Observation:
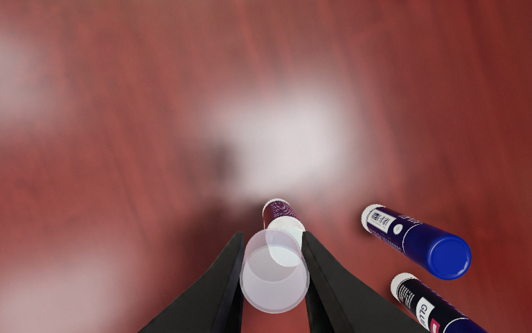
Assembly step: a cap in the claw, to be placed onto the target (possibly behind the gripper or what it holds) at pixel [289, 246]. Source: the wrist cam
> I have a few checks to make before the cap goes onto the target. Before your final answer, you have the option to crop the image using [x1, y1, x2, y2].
[190, 150, 350, 310]
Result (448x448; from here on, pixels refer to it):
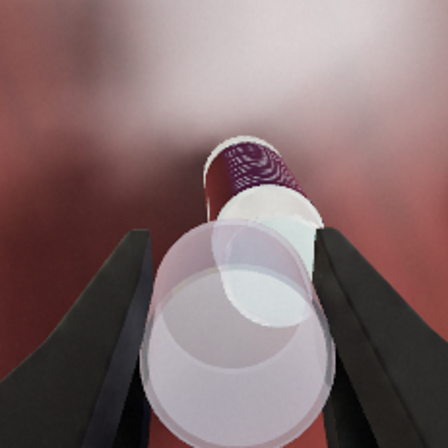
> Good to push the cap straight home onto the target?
Not yet. Move the cap 9.1 mm right and 7.1 mm away from the camera. Then slide it straight on.
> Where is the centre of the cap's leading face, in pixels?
(232, 296)
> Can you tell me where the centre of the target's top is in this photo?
(279, 270)
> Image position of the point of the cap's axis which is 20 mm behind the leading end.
(236, 347)
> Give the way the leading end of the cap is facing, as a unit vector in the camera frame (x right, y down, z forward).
[0.00, -0.03, 1.00]
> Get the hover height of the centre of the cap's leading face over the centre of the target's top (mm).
26.0 mm
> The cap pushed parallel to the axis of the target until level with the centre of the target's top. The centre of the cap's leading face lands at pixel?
(224, 248)
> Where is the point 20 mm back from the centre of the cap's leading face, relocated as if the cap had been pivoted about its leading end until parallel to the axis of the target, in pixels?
(241, 349)
